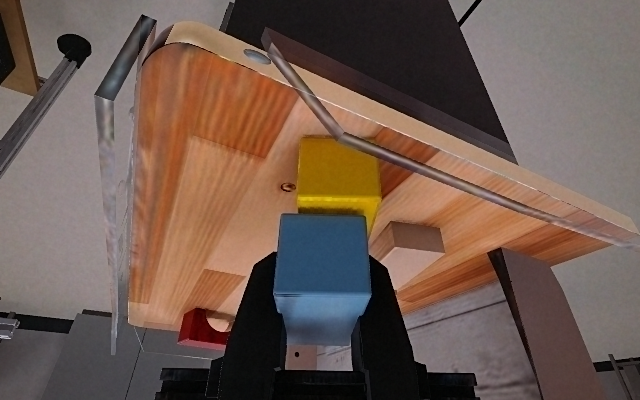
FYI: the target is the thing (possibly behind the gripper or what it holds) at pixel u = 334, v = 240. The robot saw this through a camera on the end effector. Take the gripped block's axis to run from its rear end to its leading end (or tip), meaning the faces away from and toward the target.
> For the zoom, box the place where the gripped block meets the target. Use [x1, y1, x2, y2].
[200, 130, 440, 370]
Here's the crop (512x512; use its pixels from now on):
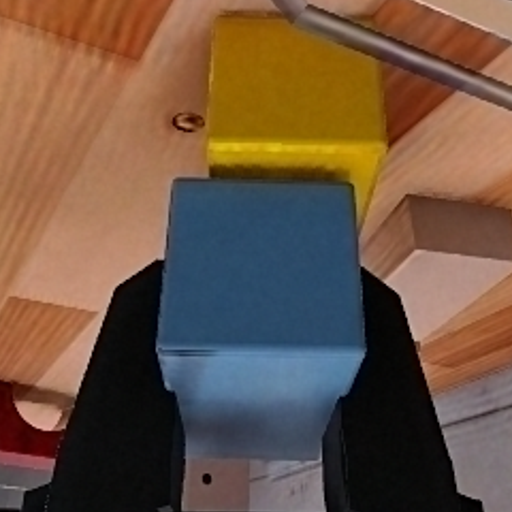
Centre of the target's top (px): (286, 235)
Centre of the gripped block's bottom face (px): (257, 264)
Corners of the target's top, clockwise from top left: (203, 143), (391, 148), (344, 297), (215, 294)
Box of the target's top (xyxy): [203, 143, 391, 297]
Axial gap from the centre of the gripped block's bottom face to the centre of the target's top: 4 mm
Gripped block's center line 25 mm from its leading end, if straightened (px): (255, 398)
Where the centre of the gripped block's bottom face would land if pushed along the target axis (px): (257, 246)
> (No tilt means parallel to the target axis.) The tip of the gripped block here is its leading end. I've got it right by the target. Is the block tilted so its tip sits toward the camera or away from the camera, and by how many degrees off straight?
Tip away from the camera, 3°
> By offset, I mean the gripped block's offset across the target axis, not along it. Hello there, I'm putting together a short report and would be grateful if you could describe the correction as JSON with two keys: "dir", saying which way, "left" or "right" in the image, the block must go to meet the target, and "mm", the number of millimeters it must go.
{"dir": "right", "mm": 6}
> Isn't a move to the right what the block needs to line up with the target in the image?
Yes
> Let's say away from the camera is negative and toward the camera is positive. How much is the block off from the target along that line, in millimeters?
-5 mm
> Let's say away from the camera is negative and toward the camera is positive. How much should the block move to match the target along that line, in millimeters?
+5 mm
